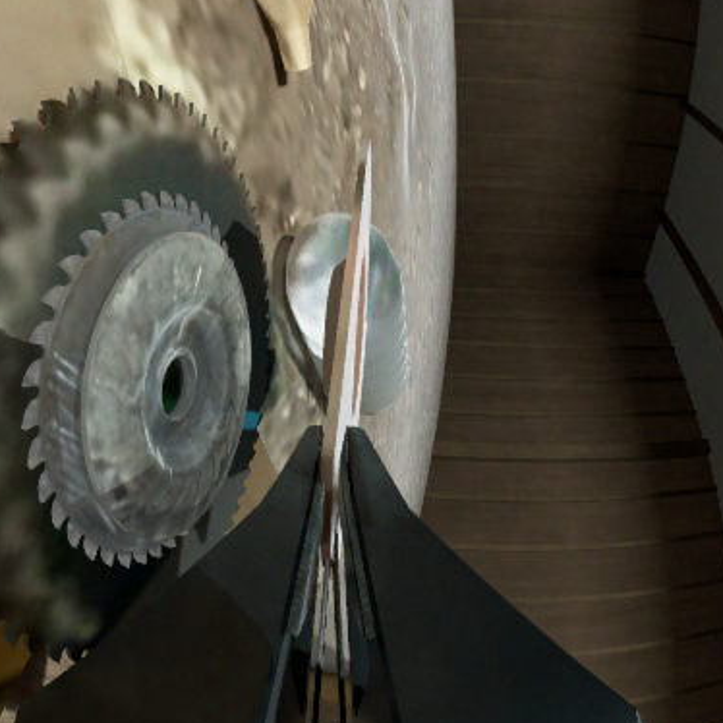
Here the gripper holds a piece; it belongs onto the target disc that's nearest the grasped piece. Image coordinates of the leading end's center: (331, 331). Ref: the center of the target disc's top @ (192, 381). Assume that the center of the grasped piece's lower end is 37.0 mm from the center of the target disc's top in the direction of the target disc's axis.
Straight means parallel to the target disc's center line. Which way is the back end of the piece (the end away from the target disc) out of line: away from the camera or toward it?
Away from the camera
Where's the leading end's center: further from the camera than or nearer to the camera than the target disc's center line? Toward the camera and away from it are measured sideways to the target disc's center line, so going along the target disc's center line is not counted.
Further
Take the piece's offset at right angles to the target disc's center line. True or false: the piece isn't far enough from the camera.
False
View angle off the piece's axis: 84°
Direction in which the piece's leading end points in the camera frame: [-0.99, -0.06, 0.11]
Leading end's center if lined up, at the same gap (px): (314, 397)
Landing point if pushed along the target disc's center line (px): (219, 322)
